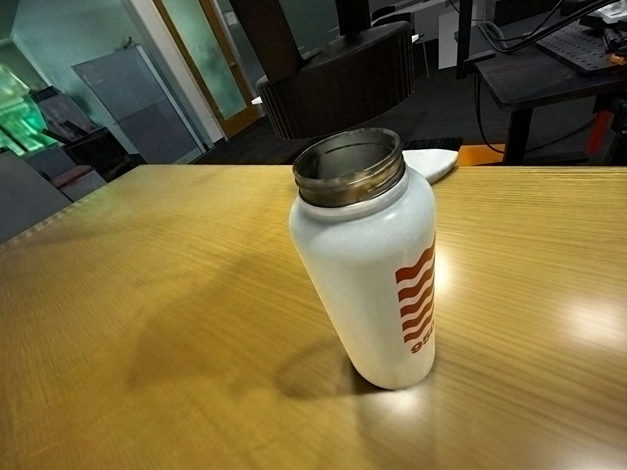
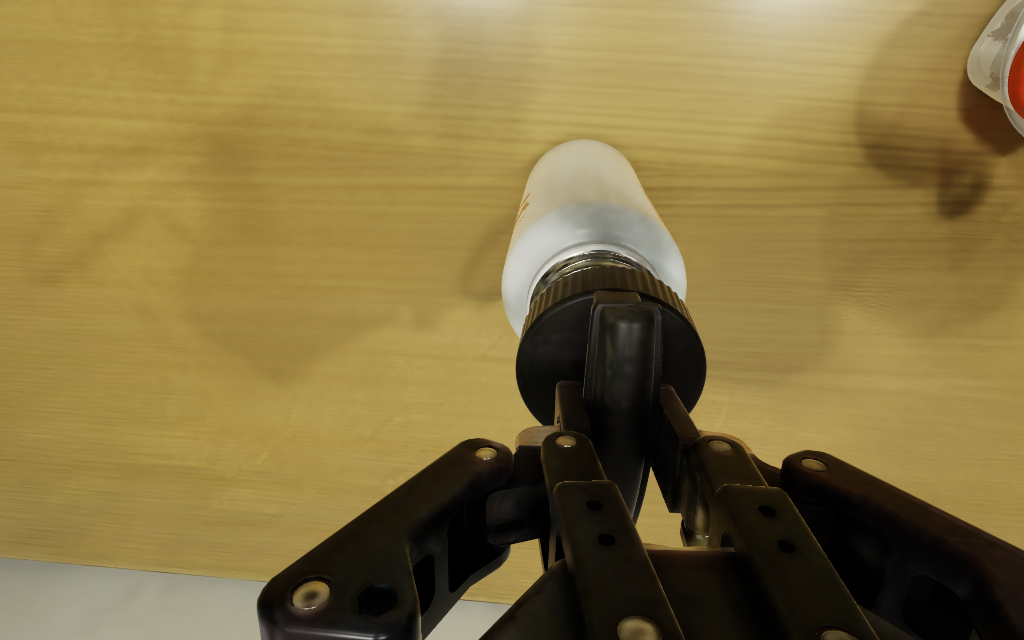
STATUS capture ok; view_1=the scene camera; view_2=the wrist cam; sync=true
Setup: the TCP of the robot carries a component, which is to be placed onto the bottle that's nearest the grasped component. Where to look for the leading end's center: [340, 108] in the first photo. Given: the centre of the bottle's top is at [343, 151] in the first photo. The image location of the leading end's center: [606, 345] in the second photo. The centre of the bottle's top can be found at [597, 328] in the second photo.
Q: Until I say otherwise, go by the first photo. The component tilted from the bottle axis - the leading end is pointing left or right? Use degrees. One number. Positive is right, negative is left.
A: 1

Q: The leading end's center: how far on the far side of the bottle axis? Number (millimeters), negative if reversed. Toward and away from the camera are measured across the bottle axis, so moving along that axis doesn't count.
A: 2
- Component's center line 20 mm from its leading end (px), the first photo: [328, 60]
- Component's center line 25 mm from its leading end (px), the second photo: [609, 379]
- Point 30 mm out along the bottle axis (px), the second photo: [601, 364]
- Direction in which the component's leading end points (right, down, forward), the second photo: [0.11, -0.45, 0.89]
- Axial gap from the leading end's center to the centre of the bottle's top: 20 mm
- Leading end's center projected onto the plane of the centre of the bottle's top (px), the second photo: [602, 321]
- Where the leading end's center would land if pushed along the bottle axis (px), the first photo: [349, 147]

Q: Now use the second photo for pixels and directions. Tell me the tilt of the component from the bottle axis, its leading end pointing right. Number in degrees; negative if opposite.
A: 1
